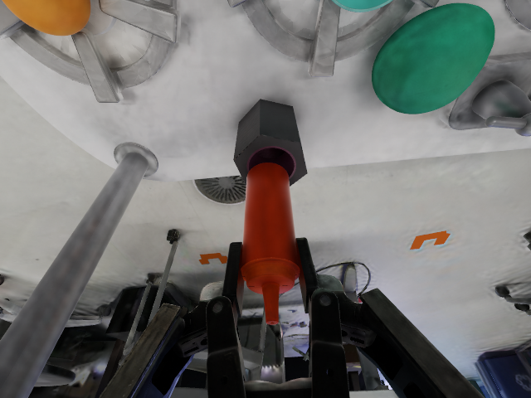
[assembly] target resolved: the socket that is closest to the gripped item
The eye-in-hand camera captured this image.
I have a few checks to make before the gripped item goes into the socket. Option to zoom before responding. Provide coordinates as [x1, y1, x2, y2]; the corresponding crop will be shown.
[160, 80, 390, 310]
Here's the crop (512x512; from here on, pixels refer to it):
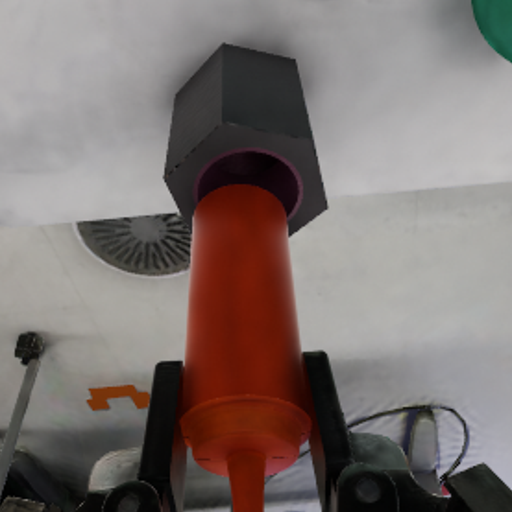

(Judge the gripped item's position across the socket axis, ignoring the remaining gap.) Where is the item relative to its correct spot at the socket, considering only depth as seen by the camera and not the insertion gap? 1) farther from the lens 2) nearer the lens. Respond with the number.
1

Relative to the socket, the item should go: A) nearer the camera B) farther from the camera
A

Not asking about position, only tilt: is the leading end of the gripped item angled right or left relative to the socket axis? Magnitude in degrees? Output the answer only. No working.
0°
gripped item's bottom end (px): (239, 220)
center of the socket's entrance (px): (248, 194)
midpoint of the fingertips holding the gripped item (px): (242, 376)
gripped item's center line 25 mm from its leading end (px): (240, 268)
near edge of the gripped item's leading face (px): (237, 182)
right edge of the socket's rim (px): (298, 192)
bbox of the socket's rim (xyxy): [197, 151, 298, 232]
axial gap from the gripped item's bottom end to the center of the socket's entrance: 0.3 cm
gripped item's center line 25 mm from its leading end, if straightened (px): (240, 268)
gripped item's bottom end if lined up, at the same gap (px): (248, 199)
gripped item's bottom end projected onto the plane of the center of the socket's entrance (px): (239, 215)
